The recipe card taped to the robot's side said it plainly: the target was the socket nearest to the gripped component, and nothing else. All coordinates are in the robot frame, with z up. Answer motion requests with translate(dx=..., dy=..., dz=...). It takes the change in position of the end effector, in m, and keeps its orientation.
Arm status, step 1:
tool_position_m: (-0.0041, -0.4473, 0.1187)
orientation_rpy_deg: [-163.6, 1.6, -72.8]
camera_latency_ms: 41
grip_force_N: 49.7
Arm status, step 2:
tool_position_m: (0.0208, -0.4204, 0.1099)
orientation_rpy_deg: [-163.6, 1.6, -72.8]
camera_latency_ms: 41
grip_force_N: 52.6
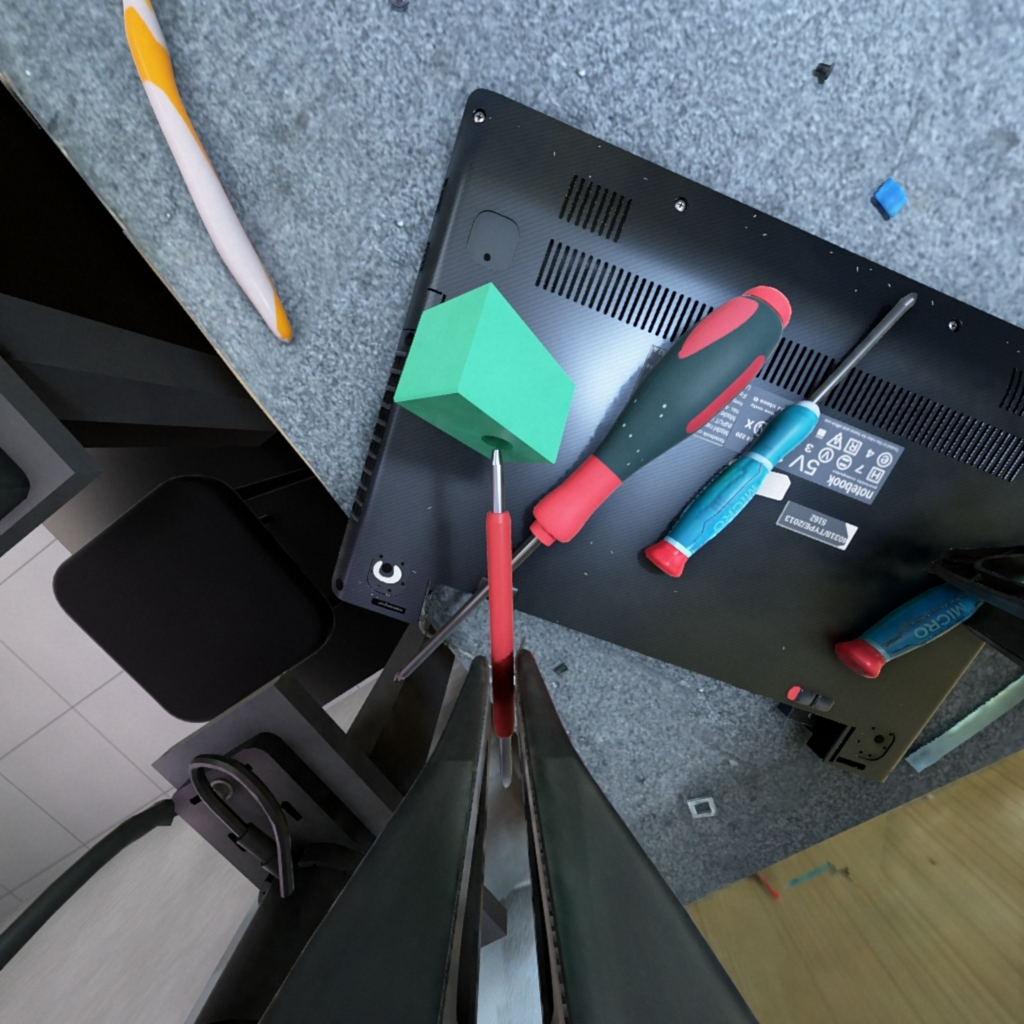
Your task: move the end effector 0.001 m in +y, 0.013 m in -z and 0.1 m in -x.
translate(dx=-0.1000, dy=0.0010, dz=-0.0130)
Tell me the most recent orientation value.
[-163.6, 1.6, -72.8]
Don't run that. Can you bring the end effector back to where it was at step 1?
translate(dx=-0.0249, dy=-0.0269, dz=0.0088)
